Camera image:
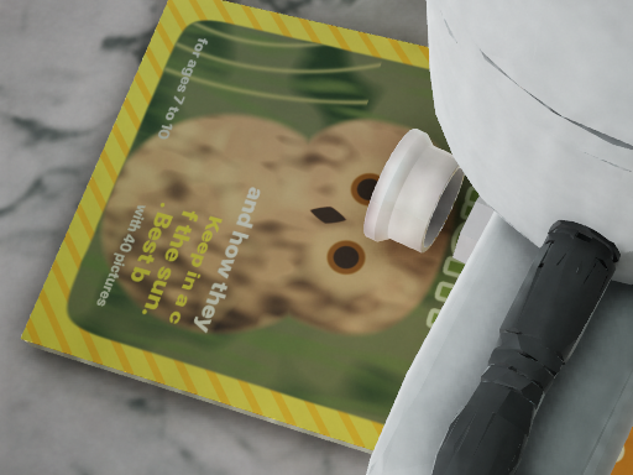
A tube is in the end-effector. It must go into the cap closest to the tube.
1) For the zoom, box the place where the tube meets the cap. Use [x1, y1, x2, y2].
[370, 140, 520, 290]
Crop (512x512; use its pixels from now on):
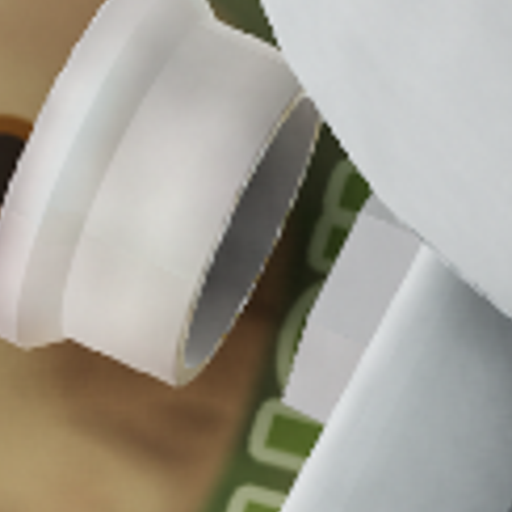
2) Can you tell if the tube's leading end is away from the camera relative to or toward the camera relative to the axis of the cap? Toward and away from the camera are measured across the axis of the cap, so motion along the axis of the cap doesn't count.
toward
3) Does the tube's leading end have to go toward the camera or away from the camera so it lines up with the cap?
away
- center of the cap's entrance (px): (252, 230)
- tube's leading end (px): (348, 278)
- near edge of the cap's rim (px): (229, 219)
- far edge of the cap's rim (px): (274, 240)
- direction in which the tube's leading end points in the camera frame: [-0.87, -0.42, 0.25]
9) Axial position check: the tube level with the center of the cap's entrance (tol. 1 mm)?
no
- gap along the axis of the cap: 11 mm
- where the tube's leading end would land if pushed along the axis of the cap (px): (226, 221)
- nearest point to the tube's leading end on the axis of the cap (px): (370, 284)
